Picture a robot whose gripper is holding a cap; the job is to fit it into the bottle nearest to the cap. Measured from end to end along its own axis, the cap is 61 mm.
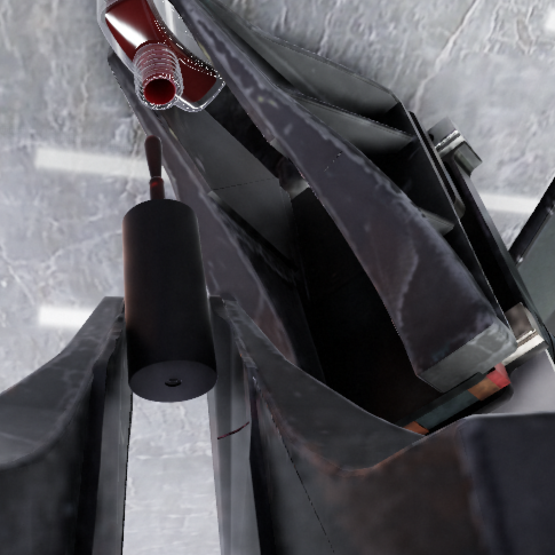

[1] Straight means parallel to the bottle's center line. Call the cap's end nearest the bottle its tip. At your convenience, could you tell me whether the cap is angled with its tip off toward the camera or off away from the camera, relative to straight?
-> Toward
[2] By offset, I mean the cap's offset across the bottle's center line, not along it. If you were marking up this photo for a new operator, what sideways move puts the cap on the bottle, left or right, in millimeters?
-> Right, 2.5 mm
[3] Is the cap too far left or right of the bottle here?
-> left
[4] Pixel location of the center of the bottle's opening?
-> (159, 91)
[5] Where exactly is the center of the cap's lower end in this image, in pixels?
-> (152, 139)
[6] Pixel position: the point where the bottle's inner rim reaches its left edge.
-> (144, 92)
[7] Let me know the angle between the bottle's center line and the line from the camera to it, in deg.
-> 32.6
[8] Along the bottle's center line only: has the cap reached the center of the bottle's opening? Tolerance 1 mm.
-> No
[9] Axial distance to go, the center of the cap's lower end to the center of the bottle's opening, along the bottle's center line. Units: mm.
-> 19.5 mm
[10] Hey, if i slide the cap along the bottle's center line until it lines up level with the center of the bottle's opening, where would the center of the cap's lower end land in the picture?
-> (149, 92)
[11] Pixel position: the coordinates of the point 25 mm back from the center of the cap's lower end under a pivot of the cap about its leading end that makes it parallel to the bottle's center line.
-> (157, 215)
